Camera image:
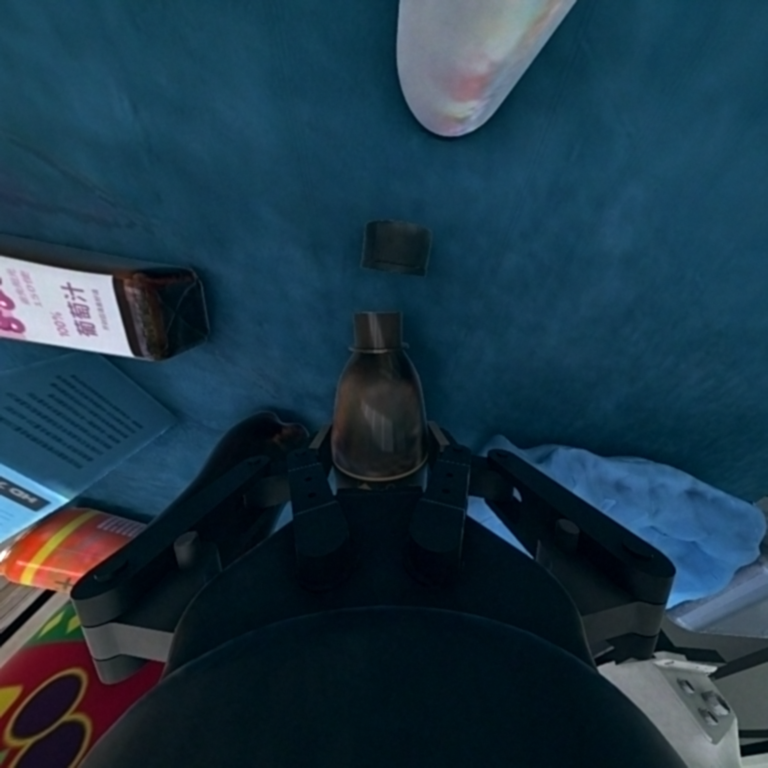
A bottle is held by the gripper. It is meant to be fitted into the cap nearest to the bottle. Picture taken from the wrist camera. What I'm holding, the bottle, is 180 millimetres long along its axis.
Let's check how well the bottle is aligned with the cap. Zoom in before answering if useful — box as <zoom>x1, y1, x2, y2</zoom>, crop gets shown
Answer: <zoom>220, 220, 490, 490</zoom>
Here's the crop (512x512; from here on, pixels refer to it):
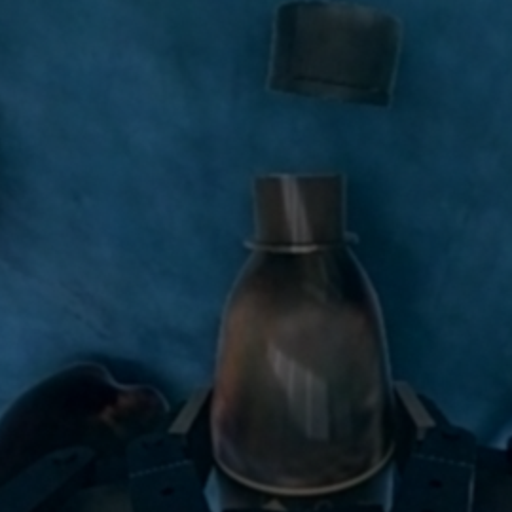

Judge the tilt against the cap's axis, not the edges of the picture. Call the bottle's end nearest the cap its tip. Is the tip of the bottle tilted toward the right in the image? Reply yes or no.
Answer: no

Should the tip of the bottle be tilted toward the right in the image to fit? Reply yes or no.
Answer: yes
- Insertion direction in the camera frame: [0.14, -0.89, -0.44]

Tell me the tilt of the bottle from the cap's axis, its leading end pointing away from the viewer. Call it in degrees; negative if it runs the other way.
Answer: 8

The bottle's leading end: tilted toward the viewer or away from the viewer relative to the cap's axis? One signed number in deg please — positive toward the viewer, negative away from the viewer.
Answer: -8
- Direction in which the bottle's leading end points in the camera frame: [-0.02, -0.95, -0.31]
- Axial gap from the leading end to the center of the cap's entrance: 19.4 mm
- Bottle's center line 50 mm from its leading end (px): (303, 345)

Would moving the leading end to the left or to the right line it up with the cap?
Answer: Right

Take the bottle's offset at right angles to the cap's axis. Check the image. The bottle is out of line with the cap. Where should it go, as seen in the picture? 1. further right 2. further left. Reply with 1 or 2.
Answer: 1
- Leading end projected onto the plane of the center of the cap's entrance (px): (308, 95)
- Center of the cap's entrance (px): (328, 98)
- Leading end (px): (298, 175)
